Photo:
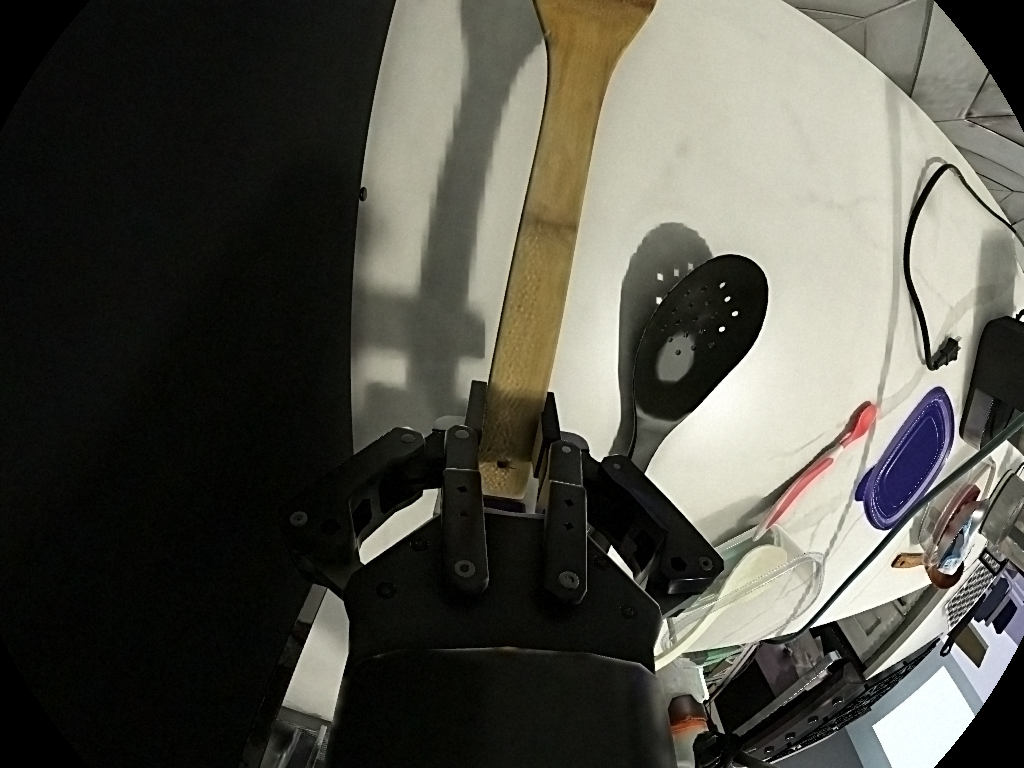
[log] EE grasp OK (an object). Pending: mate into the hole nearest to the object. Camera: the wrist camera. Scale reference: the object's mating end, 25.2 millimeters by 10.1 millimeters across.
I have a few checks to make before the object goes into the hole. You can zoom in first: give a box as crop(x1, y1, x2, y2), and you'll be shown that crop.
crop(370, 270, 650, 550)
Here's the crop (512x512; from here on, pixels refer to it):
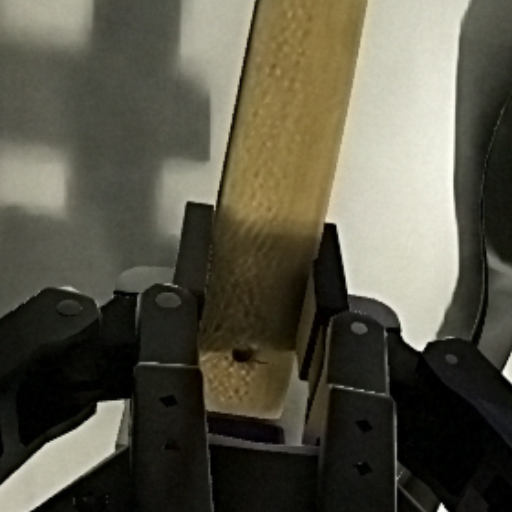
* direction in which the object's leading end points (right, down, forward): [-0.18, 0.93, 0.31]
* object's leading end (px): [232, 405]
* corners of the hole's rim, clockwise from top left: [175, 412], [278, 426], [280, 456], [171, 441]
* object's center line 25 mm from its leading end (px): [248, 321]
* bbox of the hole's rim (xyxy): [171, 412, 280, 456]
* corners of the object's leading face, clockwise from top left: [185, 388], [277, 401], [280, 422], [183, 410]
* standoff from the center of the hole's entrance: 2.6 mm
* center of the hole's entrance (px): [226, 434]
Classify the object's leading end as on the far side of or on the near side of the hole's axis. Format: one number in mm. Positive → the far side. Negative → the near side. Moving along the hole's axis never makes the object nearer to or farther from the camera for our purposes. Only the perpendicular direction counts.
8.7
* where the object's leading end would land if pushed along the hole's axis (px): [230, 413]
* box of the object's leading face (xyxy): [183, 388, 280, 422]
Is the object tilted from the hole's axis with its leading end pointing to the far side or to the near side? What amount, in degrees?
3° to the near side
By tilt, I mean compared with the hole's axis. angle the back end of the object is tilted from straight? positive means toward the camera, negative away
-3°
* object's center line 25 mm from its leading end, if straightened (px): [249, 324]
